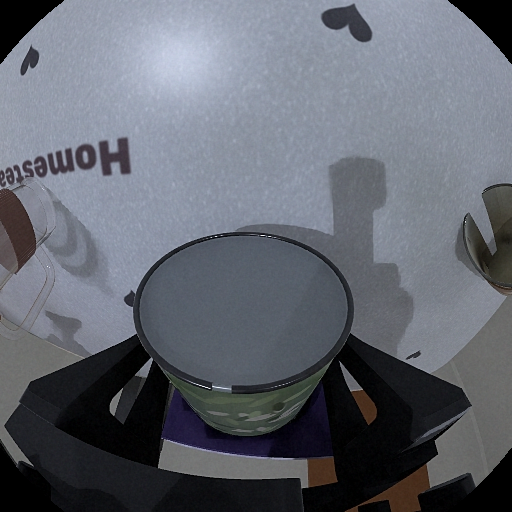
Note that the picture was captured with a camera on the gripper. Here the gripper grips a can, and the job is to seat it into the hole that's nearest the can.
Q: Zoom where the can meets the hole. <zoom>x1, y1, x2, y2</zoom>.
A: <zoom>110, 232, 390, 512</zoom>
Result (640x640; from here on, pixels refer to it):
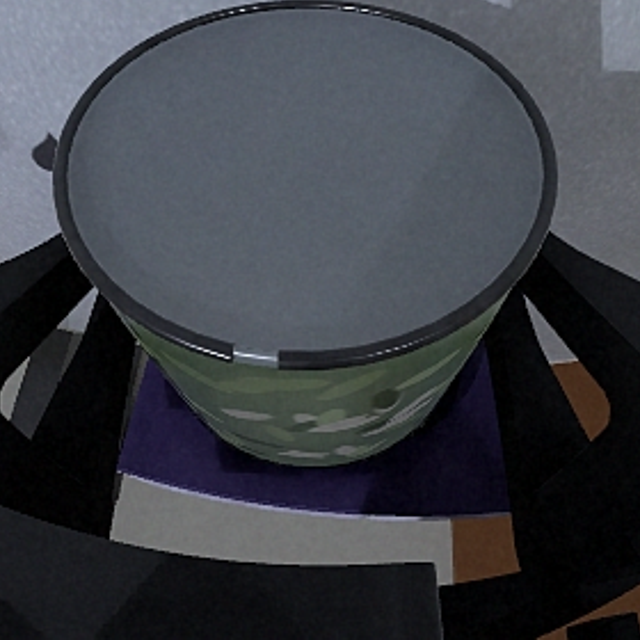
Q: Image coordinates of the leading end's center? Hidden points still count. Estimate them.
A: (311, 336)
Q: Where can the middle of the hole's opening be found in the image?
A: (349, 322)
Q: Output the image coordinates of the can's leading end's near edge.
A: (304, 473)
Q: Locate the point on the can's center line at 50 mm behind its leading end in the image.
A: (306, 230)
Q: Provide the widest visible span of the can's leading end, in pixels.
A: 284 px
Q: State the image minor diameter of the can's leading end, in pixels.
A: 242 px
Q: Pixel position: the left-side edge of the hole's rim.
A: (213, 314)
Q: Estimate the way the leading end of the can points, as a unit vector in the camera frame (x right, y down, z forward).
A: [-0.02, 0.82, 0.57]
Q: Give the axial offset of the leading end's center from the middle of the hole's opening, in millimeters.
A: 4.2 mm
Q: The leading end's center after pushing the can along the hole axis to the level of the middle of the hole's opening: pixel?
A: (311, 342)
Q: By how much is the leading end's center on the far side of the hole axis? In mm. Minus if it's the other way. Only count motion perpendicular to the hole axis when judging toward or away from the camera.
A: -6.3
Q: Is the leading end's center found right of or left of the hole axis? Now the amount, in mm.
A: Left, 10.1 mm
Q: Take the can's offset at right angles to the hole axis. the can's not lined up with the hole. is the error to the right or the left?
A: to the left
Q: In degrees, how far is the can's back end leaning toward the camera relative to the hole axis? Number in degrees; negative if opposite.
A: -1
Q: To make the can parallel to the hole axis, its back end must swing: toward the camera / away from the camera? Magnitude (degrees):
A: Toward, 1°
